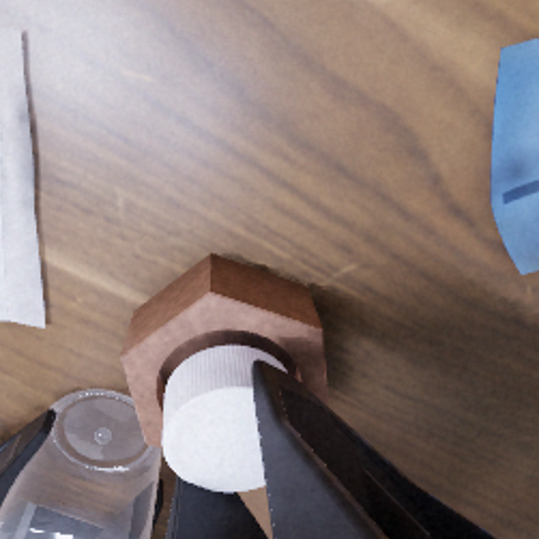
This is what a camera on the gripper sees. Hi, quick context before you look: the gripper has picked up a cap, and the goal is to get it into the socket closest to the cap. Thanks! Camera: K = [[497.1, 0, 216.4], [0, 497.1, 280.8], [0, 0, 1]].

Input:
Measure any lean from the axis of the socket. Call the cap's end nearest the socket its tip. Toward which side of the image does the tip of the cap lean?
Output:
Left
